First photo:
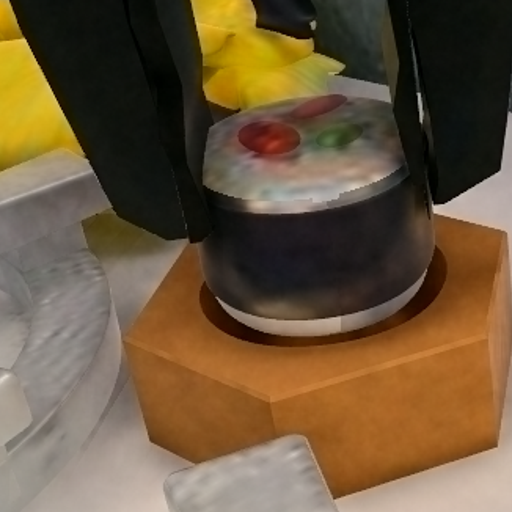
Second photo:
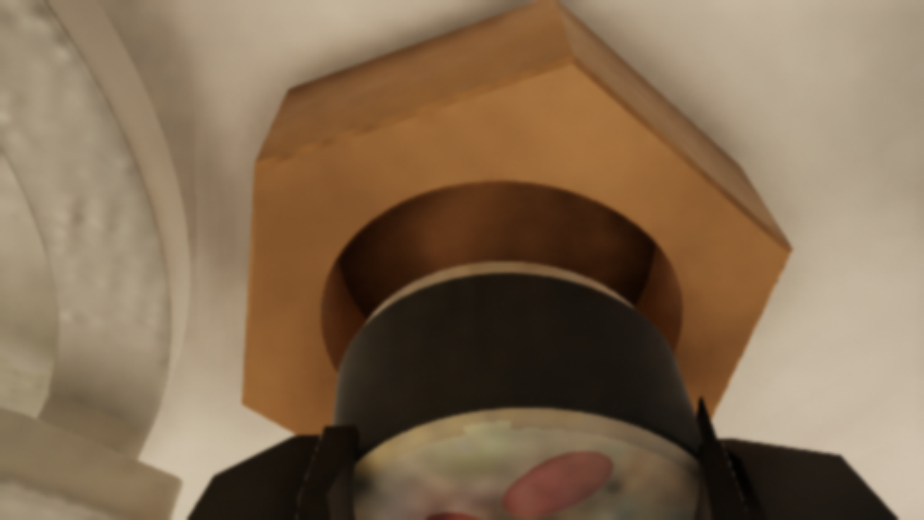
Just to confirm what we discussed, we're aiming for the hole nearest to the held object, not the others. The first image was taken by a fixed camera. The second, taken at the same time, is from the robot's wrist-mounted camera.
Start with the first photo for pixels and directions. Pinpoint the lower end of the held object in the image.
(321,282)
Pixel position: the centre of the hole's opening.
(321,280)
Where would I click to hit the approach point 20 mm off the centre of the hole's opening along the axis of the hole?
(301,158)
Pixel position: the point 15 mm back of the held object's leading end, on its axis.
(306,193)
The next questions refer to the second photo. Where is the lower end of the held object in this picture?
(502,368)
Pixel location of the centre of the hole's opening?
(500,334)
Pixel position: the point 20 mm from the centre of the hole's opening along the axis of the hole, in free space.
(510,480)
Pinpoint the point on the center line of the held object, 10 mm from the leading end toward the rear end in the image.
(508,441)
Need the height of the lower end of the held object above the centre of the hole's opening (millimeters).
2
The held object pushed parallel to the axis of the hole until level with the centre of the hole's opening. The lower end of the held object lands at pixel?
(502,359)
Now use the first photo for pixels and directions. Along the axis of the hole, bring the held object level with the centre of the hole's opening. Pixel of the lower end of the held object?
(322,291)
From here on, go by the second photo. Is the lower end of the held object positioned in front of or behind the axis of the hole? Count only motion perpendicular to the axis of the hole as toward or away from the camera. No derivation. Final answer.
Behind
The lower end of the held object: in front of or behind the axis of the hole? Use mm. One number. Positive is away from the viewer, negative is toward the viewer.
3
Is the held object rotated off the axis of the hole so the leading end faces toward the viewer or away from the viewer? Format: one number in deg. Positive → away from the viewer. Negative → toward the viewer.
-4
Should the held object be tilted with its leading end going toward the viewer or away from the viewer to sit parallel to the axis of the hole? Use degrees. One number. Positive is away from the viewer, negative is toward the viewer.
4
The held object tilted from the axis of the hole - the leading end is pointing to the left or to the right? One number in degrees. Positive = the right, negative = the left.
0
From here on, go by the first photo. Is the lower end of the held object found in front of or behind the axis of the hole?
In front
